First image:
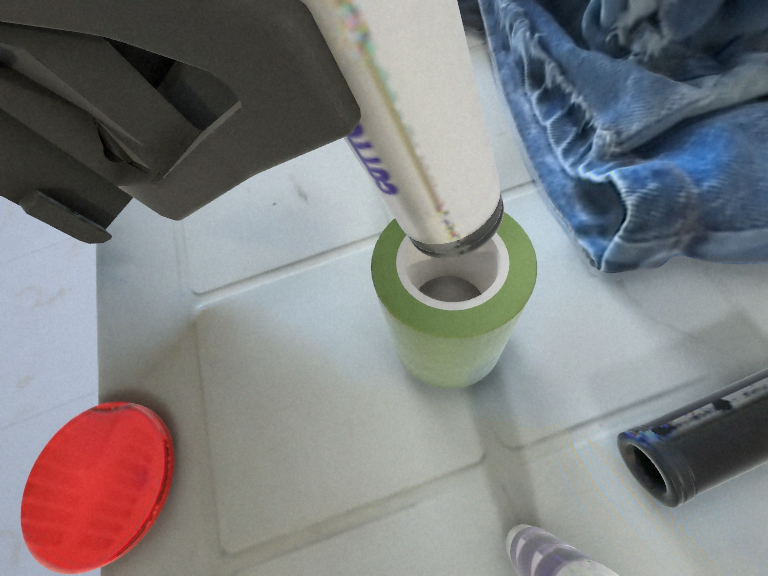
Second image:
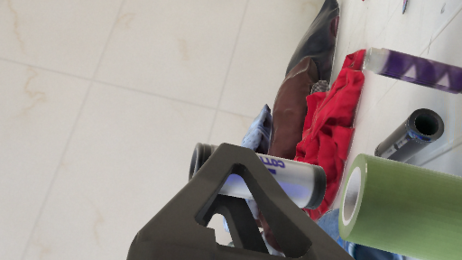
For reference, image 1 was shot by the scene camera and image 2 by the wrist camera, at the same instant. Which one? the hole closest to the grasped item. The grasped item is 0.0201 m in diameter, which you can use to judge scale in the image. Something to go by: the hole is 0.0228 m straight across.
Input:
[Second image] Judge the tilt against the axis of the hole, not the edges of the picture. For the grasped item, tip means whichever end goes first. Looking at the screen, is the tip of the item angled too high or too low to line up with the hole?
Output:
Too high

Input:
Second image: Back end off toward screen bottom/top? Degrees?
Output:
Toward screen bottom, 3°

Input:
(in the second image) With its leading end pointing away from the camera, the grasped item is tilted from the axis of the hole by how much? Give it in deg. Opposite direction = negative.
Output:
17

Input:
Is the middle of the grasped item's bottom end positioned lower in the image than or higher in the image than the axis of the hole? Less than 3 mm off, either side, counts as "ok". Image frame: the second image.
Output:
ok
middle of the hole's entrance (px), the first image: (451, 259)
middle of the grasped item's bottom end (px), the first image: (454, 218)
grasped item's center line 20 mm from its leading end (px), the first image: (422, 143)
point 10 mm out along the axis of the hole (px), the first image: (453, 235)
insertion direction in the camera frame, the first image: [0.13, 0.46, 0.88]
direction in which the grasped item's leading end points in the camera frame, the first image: [0.41, 0.45, 0.80]
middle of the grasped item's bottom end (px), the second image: (316, 187)
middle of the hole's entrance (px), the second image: (351, 195)
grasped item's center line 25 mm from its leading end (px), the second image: (264, 178)
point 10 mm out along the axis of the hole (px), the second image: (329, 190)
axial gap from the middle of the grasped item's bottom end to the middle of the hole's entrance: 16 mm
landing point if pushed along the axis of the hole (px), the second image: (351, 196)
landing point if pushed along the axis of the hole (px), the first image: (451, 258)

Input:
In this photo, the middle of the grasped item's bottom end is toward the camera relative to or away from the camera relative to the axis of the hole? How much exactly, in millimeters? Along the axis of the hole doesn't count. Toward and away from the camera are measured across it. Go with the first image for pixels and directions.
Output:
0 mm
